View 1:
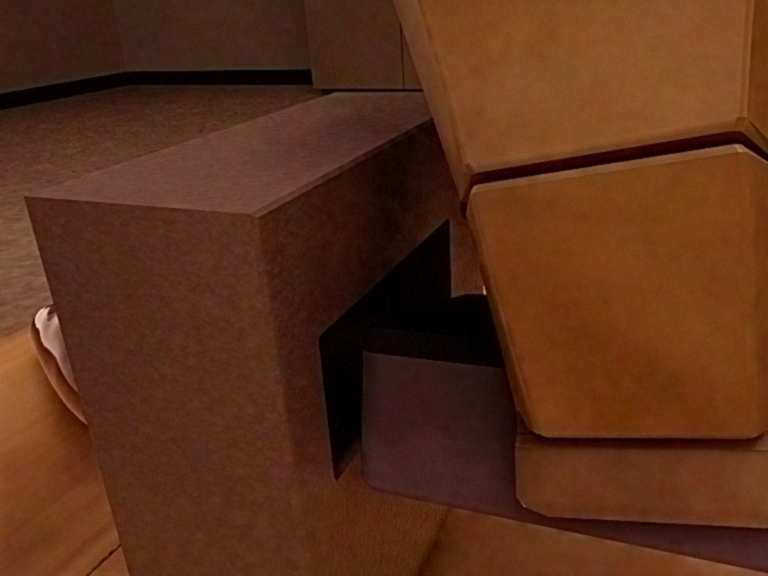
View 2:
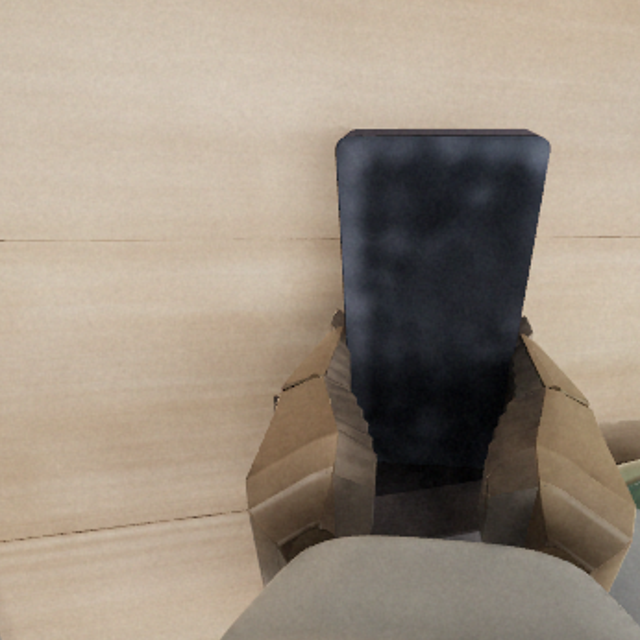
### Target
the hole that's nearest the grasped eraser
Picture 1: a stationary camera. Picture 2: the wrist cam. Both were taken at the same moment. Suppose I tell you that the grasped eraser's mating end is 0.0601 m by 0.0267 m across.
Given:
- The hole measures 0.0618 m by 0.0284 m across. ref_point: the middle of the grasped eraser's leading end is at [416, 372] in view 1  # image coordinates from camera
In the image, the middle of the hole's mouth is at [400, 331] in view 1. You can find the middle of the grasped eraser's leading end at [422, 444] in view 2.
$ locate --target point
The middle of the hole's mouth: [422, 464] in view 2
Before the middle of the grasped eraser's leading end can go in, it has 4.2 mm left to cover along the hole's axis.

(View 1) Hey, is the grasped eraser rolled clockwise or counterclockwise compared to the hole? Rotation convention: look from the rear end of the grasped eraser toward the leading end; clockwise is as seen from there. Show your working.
Across its leading end, its midline runs from [414, 437] to [418, 306]
Matched to the hole, that would run from [421, 429] to [410, 312]
So it's rolled about 18° clockwise
Final answer: clockwise
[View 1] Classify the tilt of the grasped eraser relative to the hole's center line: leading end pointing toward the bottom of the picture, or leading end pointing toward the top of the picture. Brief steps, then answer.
Leading end at [416, 372]
10 mm back along its center line: [464, 378]
If it were straight, that would be at [464, 380]
The difference has a component of 2.4 px toward the top of the picture
At about 5.19 px/mm, that's 2.4 / 5.19 = 0.5 mm
Its rear end leans asin(0.5 / 10) = 3° that way, so its leading end points toward the bottom of the picture
Final answer: down
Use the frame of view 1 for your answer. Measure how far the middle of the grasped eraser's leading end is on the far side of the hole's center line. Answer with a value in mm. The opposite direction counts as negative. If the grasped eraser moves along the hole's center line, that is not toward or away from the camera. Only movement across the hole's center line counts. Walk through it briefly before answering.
View 1: leading end at [416, 372], hole at [400, 331]
View 2: leading end at [422, 444], hole at [422, 464]
Let g be the gap along the axis, d the offset away from view 1's camera, and s the offset downward in view 1
s ≈ 7.6 mm
In view 1 it looks 4.4 mm out along the axis: 0.93 g + 0.37 d - 0.01 s = 4.4
In view 2 it looks -0.3 mm across the axis (right is positive): -0.99 d + 0.16 s = -0.3
Solving: g = 4.2 mm, d = 1.5 mm
Final answer: 1.5
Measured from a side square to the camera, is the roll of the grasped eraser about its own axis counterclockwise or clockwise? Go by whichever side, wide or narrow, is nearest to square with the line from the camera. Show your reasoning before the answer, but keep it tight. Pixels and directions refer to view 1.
Across its leading end, its midline runs from [414, 437] to [418, 306]
Square to the camera, that would run from [409, 440] to [423, 306]
So it's rolled about 14° counterclockwise
Final answer: counterclockwise
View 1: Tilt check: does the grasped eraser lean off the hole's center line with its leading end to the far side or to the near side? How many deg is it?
0 deg
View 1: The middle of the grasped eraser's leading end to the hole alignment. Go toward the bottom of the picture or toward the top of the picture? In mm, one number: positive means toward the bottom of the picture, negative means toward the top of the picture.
-7.6
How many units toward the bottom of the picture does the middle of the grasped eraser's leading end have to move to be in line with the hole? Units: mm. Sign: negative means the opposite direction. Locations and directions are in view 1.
-7.6
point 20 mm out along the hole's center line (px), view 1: [497, 345]
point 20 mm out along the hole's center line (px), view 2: [424, 425]
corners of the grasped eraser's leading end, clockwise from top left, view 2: [361, 422], [484, 428], [492, 470], [355, 462]
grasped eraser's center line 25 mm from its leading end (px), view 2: [425, 397]
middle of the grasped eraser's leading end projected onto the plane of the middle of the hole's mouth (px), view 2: [422, 452]
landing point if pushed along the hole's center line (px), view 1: [397, 369]
